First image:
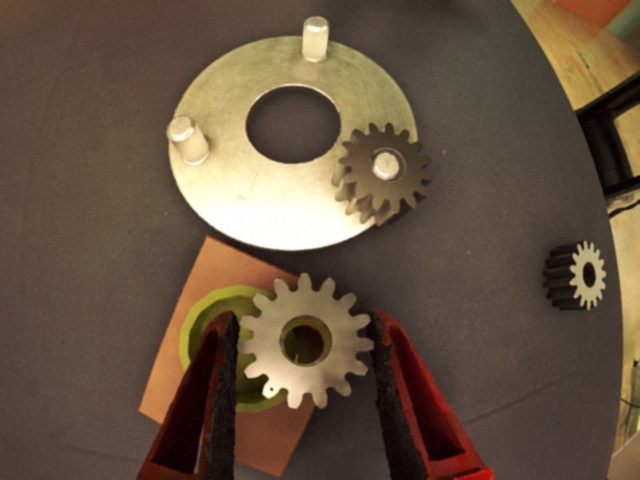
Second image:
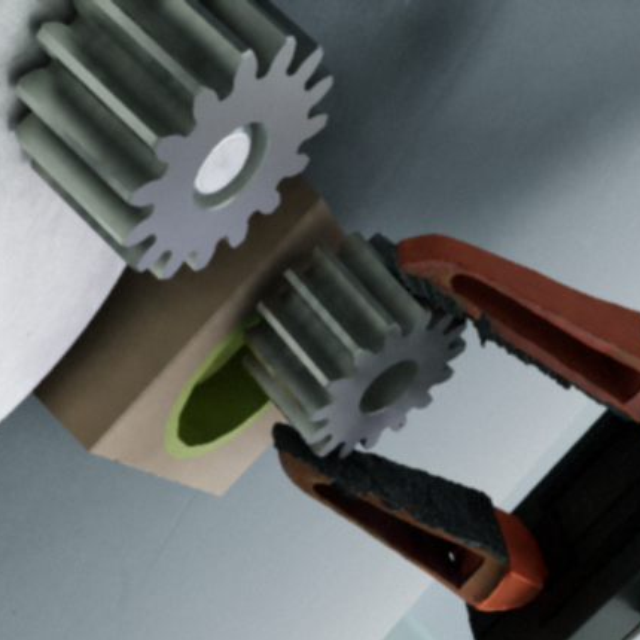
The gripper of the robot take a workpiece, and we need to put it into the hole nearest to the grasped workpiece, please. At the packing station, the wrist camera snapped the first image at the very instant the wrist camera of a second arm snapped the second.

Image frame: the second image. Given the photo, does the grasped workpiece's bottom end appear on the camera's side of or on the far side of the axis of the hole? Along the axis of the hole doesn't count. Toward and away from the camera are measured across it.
Camera's side

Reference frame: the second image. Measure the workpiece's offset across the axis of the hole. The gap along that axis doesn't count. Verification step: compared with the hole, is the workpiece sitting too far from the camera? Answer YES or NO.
NO

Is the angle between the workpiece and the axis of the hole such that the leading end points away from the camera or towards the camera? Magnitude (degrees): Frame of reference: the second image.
11° away

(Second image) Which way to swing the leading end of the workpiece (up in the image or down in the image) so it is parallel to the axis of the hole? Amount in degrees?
5° down

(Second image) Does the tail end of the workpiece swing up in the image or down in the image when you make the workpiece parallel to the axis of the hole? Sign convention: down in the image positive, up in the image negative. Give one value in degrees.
-5

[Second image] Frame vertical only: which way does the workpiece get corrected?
Toward the bottom

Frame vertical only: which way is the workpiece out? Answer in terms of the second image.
Toward the top
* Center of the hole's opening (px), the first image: [240, 351]
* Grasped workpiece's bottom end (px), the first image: [303, 344]
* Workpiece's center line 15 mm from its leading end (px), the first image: [304, 342]
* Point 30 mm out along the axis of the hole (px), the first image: [224, 367]
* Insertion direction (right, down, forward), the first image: [-0.08, 0.18, 0.98]
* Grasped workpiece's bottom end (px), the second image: [320, 309]
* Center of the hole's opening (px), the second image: [250, 374]
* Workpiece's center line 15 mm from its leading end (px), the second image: [360, 355]
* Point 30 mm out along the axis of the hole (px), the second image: [339, 461]
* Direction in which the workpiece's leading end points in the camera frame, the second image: [-0.57, -0.74, 0.36]
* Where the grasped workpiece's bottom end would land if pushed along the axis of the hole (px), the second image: [299, 289]
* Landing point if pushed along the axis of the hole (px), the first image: [303, 342]
